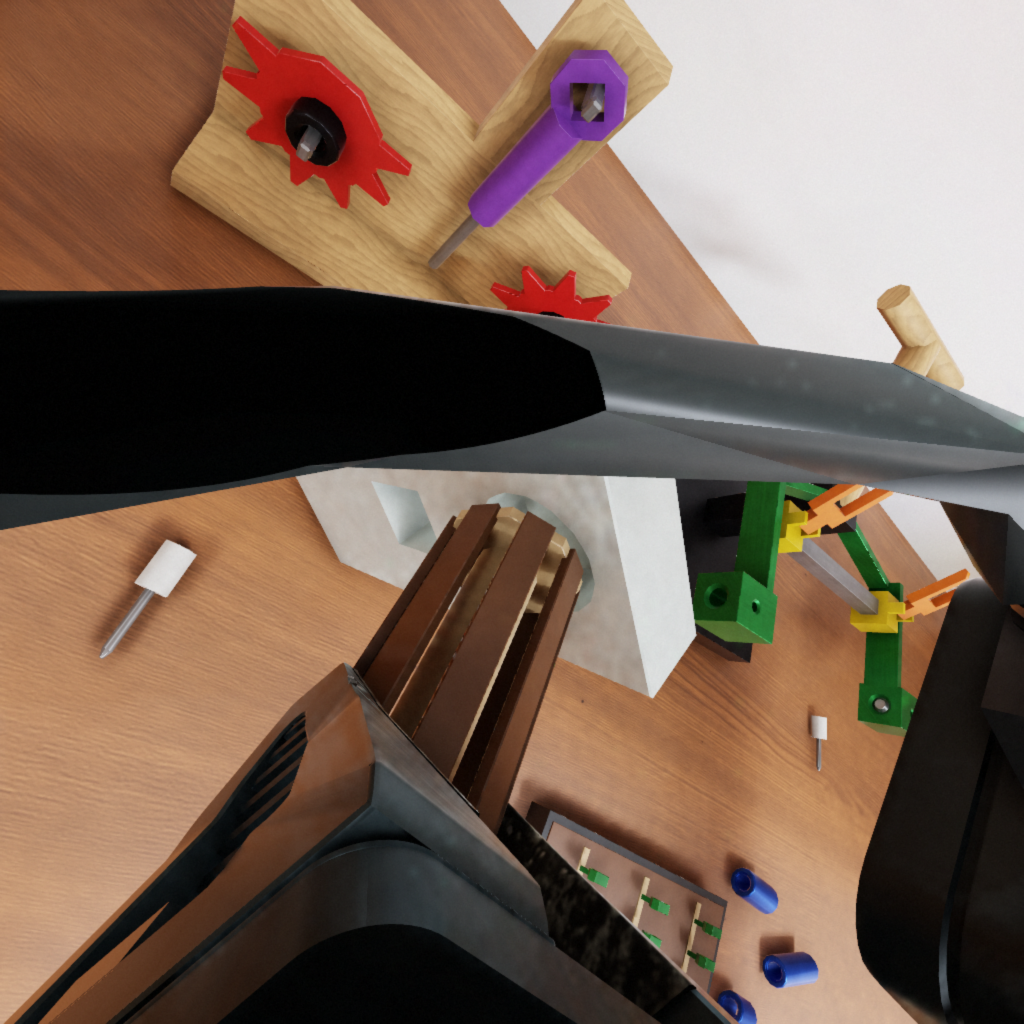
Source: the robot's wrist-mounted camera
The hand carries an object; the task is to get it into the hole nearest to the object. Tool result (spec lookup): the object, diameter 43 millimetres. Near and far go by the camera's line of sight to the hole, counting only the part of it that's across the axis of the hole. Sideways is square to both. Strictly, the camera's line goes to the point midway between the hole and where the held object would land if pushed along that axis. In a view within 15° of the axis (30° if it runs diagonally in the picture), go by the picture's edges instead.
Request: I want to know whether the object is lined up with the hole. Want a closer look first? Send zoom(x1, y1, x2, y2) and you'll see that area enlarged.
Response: zoom(220, 420, 650, 850)
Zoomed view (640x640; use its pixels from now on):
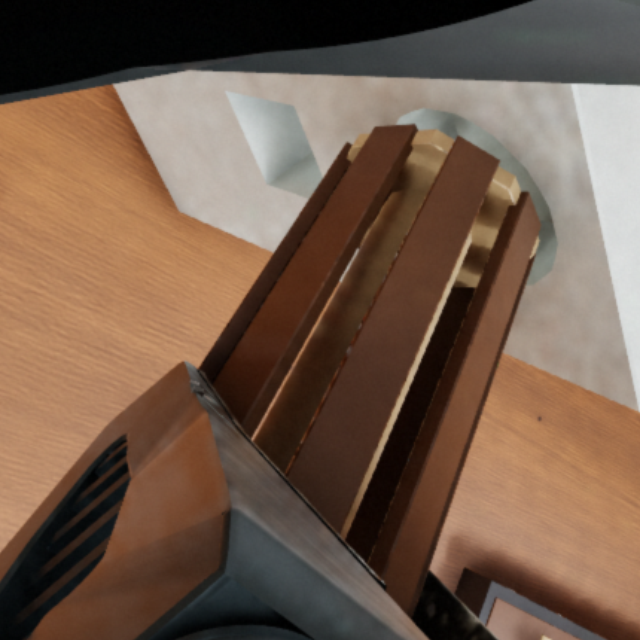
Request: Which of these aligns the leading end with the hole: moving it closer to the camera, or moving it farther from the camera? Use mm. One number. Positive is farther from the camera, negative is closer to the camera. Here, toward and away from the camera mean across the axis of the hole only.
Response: 4
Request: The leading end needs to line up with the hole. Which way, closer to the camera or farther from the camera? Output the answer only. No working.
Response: Farther
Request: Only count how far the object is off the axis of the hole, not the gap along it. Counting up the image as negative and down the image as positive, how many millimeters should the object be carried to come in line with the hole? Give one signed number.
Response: +3 mm
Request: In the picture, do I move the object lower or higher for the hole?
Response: Move it lower in the picture.
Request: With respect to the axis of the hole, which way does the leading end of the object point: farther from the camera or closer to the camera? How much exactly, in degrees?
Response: Farther, 10°
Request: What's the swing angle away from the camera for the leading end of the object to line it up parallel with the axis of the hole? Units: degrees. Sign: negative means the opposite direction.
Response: -10
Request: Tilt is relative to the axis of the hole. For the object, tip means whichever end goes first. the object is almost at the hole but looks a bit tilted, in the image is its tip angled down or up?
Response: its tip is angled up.
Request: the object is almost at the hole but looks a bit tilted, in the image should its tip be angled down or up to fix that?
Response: its tip should be angled down.
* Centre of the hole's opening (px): (467, 201)
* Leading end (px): (434, 208)
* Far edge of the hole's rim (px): (427, 235)
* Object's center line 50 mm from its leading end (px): (323, 434)
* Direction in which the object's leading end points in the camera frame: [0.34, -0.63, 0.70]
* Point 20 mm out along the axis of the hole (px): (403, 258)
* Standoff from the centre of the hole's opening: 10 mm
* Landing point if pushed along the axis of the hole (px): (464, 182)
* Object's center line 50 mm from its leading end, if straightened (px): (236, 383)
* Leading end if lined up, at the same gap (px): (437, 227)
